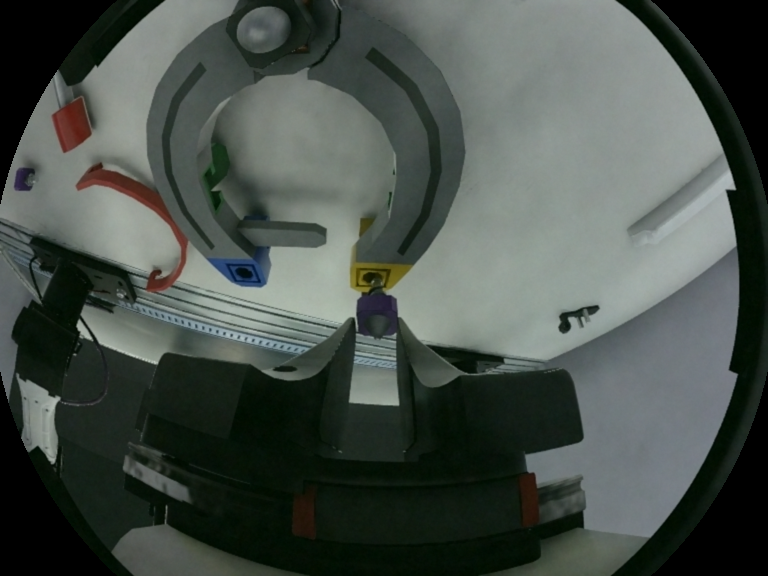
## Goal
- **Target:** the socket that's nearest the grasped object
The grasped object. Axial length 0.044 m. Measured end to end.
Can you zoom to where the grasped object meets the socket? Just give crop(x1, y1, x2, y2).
crop(320, 230, 420, 330)
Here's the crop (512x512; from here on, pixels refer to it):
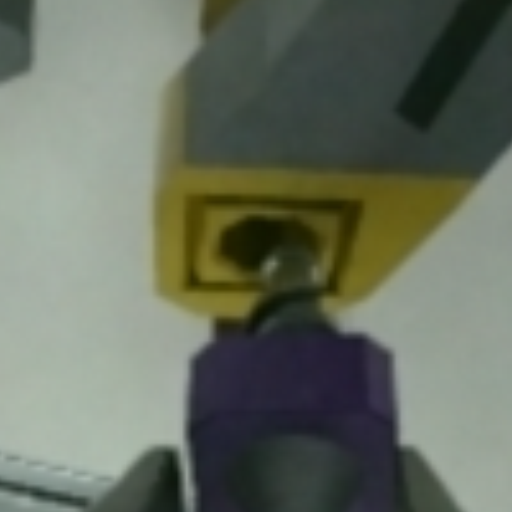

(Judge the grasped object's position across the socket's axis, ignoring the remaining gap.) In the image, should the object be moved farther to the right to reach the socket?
No

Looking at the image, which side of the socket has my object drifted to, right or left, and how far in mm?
Right, 2.7 mm

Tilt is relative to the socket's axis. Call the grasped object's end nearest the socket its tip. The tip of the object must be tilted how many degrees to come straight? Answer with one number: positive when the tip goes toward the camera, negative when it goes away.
+14°

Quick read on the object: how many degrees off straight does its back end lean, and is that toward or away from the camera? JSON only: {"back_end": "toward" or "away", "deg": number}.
{"back_end": "toward", "deg": 14}
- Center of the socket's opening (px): (268, 249)
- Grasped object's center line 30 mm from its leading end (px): (293, 451)
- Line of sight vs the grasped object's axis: 41°
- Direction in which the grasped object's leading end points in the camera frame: [-0.03, -0.68, 0.73]
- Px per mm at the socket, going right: 8.4
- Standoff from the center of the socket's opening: 1.8 mm
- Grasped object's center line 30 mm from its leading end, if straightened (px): (295, 490)
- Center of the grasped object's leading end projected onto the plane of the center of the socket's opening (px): (290, 246)
